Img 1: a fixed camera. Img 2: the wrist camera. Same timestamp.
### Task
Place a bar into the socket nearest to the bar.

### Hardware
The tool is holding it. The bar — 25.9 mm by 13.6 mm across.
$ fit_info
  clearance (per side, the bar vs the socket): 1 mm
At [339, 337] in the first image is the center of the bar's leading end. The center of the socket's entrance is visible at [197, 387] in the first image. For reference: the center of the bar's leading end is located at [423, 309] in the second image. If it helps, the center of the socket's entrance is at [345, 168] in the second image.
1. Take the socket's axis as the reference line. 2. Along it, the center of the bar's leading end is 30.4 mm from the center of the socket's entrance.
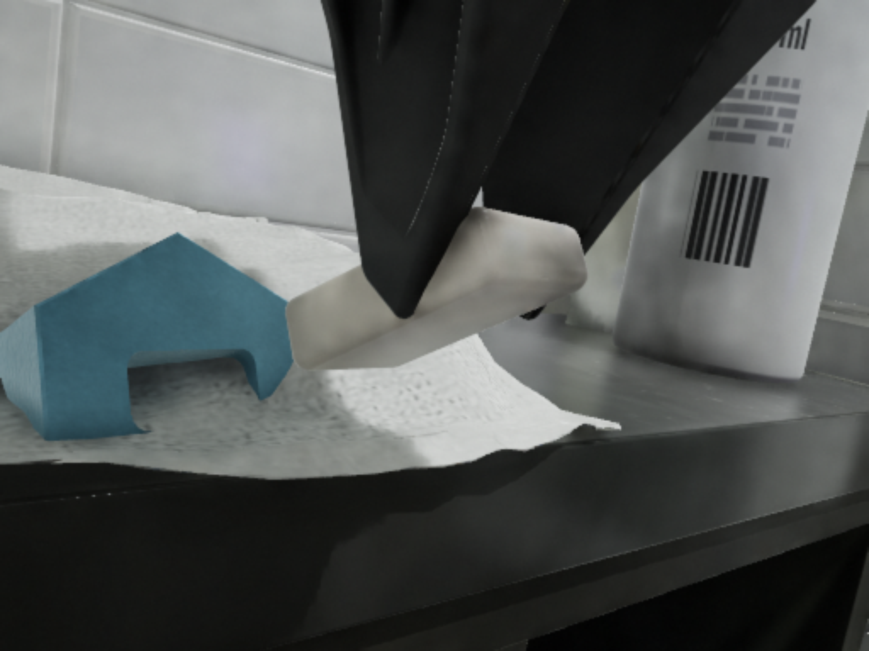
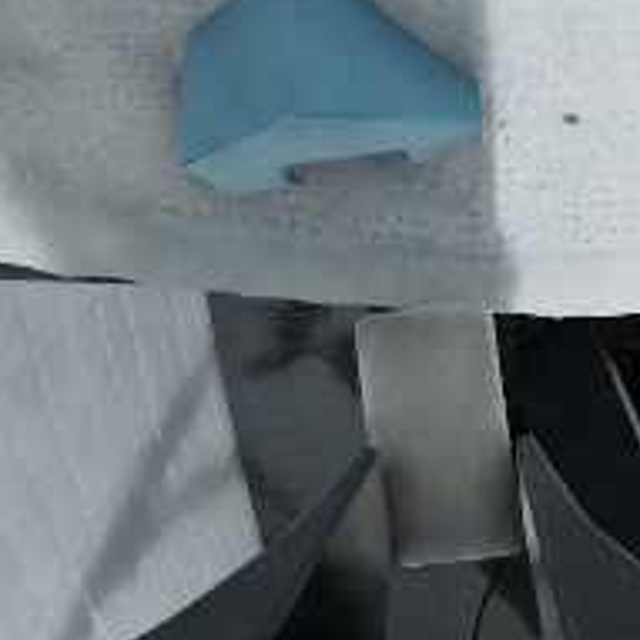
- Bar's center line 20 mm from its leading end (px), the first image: [410, 304]
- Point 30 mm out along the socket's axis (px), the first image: [279, 355]
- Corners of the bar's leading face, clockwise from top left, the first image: [278, 302], [381, 308], [393, 368], [289, 371]
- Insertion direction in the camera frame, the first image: [-0.69, 0.24, 0.68]
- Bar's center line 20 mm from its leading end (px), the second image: [437, 414]
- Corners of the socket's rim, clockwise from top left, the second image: [268, 167], [406, 149], [417, 169], [291, 185]
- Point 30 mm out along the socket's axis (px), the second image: [357, 315]
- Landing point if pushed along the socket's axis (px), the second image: [407, 156]
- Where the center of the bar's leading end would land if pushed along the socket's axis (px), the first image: [254, 370]
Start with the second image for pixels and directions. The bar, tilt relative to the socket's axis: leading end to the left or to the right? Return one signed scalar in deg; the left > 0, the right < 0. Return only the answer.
0.4
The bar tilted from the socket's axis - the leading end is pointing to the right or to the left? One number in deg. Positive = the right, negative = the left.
-0.4
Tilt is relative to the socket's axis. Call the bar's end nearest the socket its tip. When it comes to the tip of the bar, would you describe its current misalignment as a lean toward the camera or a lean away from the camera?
Away
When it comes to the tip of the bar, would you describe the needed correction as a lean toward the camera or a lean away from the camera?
Toward
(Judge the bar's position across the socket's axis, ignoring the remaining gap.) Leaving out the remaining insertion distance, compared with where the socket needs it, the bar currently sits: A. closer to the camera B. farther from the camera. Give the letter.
A
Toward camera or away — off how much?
5 mm toward the camera.
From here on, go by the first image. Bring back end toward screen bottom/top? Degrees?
Toward screen bottom, 2.3°
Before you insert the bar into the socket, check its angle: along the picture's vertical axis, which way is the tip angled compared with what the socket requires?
Down
